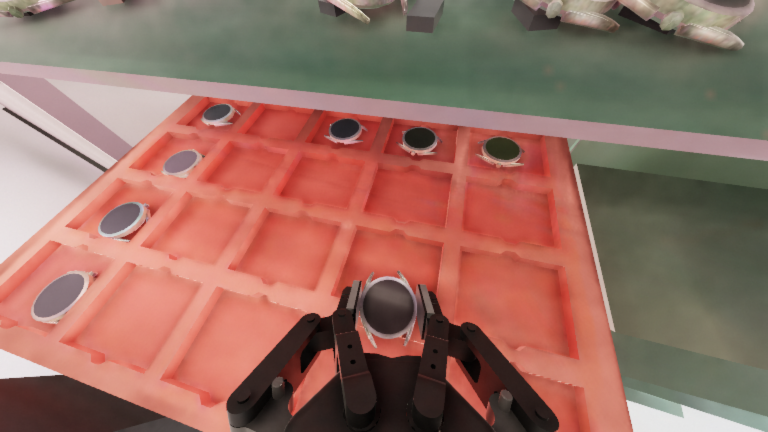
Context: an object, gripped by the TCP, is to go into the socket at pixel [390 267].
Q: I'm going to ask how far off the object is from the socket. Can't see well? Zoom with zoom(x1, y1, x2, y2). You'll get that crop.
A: zoom(250, 120, 540, 410)
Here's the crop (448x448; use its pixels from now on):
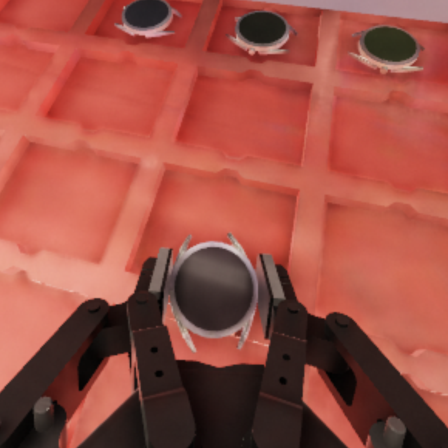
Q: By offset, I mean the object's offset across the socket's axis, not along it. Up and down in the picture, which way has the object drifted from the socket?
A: Down
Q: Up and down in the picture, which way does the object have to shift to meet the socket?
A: Up
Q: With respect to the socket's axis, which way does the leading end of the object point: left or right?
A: left
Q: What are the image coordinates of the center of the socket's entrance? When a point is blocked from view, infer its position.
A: (216, 228)
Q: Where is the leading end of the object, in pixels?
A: (212, 288)
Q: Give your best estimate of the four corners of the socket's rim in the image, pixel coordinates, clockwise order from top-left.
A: (164, 156), (301, 183), (283, 321), (120, 278)
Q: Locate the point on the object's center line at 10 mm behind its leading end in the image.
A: (213, 286)
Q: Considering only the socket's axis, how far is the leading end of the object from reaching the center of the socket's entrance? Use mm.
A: Can't tell exactly from this far: about 0 to 15 mm. A closer look would help.
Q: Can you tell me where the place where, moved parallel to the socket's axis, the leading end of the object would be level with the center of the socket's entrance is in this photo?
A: (213, 290)
